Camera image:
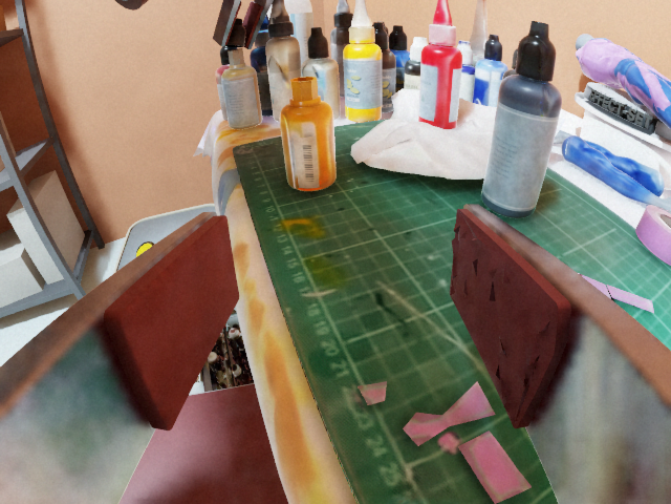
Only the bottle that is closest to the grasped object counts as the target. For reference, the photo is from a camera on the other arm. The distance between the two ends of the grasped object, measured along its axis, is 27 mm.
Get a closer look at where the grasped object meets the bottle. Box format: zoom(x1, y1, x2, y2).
zoom(180, 0, 290, 110)
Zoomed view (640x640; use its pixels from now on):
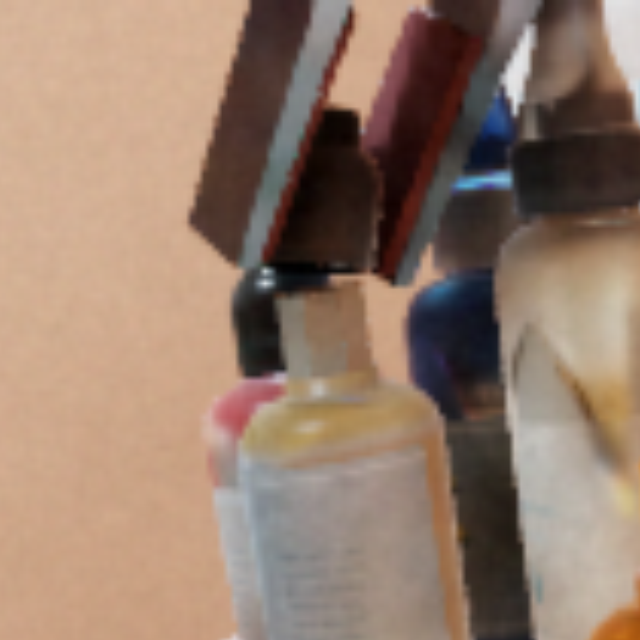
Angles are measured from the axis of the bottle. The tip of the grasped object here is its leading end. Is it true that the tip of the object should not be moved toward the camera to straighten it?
Yes
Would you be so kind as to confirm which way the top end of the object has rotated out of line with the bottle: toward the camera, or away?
Away
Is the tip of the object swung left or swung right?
It's swung left.
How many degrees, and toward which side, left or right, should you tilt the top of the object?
14 degrees, left
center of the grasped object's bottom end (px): [311, 268]
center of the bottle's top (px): [319, 289]
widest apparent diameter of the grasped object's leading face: 120 px
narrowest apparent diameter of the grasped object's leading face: 14 px
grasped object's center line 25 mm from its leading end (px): [331, 122]
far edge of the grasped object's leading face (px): [309, 275]
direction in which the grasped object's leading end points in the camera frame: [-0.14, 0.89, 0.42]
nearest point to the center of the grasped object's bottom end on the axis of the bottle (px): [316, 268]
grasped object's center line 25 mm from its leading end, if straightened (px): [293, 121]
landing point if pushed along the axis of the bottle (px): [314, 289]
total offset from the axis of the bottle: 0.9 mm
